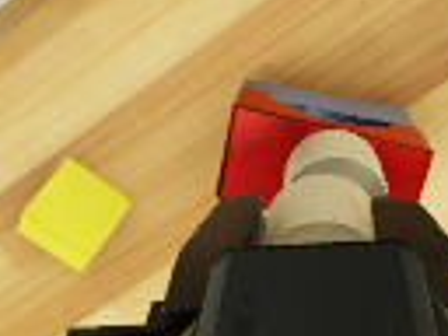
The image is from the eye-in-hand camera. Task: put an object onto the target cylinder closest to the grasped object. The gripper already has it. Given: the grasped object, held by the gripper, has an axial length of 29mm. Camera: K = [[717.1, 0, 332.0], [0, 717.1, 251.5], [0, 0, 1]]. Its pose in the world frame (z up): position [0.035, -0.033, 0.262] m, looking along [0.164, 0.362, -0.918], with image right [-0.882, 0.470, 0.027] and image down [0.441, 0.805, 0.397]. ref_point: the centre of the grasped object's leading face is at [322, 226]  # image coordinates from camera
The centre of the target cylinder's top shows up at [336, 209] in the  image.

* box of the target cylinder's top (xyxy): [281, 156, 391, 259]
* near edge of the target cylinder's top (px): [333, 156]
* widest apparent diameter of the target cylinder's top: 110 px
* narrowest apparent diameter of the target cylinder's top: 102 px
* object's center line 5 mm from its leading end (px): [322, 234]
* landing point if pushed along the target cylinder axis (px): [322, 217]
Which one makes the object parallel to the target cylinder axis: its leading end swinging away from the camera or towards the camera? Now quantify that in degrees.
away, 2 deg
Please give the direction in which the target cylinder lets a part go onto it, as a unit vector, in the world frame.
[0.00, 0.00, -1.00]
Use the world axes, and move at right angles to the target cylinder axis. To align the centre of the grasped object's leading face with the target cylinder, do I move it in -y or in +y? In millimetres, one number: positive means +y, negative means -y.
0
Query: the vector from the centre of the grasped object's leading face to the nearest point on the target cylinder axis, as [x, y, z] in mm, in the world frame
[-4.2, 0.0, 0.0]
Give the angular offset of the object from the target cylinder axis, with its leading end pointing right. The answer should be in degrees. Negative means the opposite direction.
1
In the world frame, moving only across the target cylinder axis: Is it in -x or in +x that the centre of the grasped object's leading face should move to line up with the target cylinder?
-x
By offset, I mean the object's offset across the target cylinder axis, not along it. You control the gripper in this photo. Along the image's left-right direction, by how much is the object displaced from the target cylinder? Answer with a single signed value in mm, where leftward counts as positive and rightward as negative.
+4 mm
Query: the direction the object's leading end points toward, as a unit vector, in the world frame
[-0.03, -0.03, -1.00]
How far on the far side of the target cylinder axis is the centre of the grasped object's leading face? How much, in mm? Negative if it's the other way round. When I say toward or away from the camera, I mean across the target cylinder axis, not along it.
2
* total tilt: 2 deg
